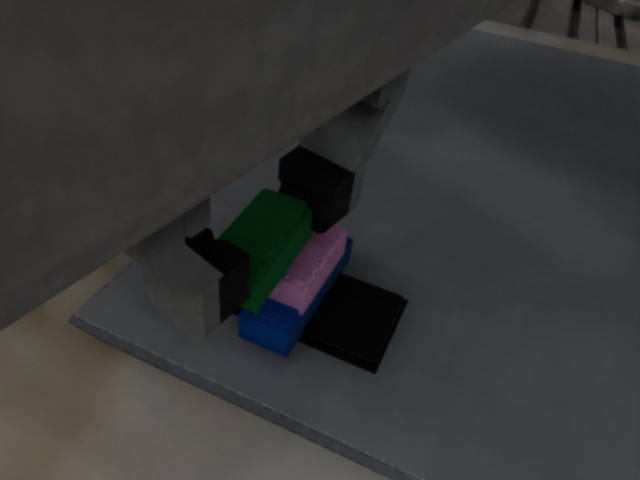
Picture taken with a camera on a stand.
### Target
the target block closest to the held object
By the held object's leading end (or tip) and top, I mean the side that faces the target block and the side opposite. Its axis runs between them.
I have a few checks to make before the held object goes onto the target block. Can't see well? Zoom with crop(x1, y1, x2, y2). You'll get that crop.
crop(130, 100, 450, 420)
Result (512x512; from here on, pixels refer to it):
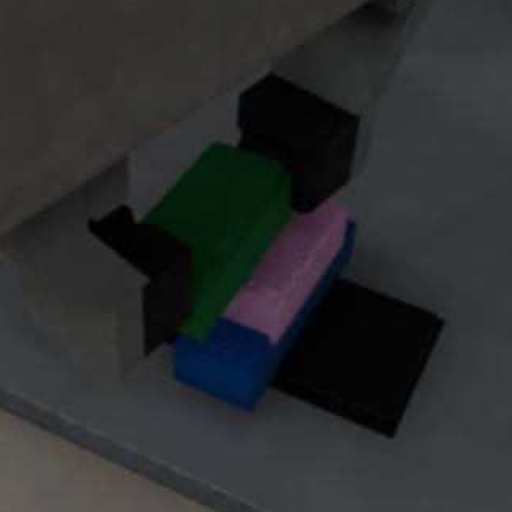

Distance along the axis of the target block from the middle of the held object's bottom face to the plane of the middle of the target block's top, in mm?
6.6 mm

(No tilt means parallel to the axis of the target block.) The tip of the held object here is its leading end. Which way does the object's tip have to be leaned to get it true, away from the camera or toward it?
Toward

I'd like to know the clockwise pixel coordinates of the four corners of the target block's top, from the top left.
(279, 177), (344, 200), (277, 293), (204, 265)

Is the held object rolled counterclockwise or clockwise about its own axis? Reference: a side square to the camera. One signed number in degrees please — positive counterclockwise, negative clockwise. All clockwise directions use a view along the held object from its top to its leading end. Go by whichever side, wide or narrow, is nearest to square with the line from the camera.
-30

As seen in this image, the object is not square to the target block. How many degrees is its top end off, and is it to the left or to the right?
2 degrees, to the left

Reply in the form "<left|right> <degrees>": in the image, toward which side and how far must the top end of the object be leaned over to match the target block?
right 2

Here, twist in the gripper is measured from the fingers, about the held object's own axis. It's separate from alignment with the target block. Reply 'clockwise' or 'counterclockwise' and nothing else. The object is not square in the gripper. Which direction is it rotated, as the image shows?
counterclockwise

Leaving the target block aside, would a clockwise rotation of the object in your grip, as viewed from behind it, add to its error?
No

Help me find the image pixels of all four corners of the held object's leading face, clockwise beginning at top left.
(212, 185), (293, 213), (202, 341), (110, 304)

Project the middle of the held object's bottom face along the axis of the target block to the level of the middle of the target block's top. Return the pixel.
(207, 285)

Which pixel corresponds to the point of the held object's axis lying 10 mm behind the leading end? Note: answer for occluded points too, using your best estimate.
(207, 210)

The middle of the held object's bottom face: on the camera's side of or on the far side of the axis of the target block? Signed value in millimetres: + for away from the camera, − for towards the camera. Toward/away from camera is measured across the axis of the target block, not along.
-15.6

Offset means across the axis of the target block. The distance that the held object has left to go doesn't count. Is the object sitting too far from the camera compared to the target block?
No

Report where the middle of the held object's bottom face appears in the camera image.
(208, 256)

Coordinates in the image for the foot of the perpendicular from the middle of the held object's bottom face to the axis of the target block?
(281, 202)

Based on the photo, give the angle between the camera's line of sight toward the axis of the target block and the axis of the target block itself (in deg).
50

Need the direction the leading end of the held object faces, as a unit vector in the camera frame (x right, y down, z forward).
[-0.07, 0.74, 0.67]
